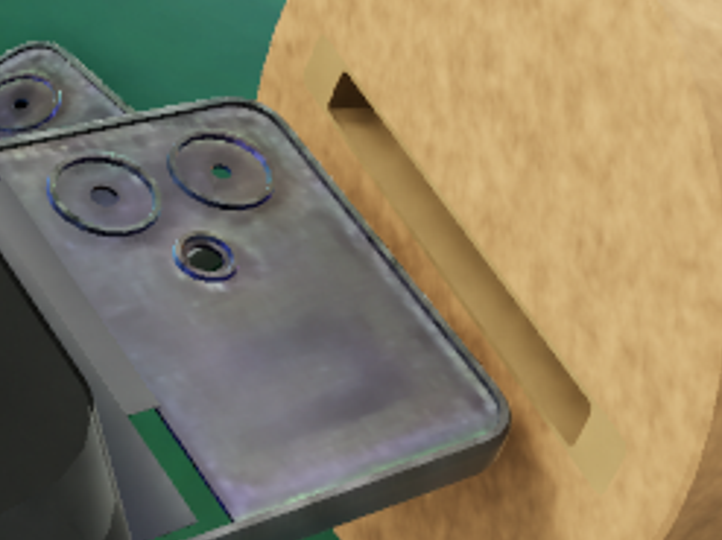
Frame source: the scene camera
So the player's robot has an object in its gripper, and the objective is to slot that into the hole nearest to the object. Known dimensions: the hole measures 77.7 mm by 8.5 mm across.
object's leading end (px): [385, 262]
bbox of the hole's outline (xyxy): [326, 67, 594, 450]
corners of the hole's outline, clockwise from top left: [343, 67], [594, 408], [571, 450], [326, 108]
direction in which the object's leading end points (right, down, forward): [0.74, -0.17, 0.65]
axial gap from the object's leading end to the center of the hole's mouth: 6.0 mm
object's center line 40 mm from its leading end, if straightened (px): [153, 284]
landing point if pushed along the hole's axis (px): [416, 259]
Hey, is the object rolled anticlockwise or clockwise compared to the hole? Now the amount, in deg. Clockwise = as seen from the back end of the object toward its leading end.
clockwise, 3 degrees
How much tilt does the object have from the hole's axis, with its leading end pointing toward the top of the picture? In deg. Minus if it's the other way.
9
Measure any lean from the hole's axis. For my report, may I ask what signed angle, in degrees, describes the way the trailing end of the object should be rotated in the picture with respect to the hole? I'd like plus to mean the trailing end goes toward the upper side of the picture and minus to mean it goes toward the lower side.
+9°
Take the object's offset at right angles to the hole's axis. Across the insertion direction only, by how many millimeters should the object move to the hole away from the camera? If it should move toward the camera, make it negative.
-8.9 mm
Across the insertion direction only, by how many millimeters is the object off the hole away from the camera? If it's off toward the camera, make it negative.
+8.9 mm
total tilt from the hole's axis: 9 degrees
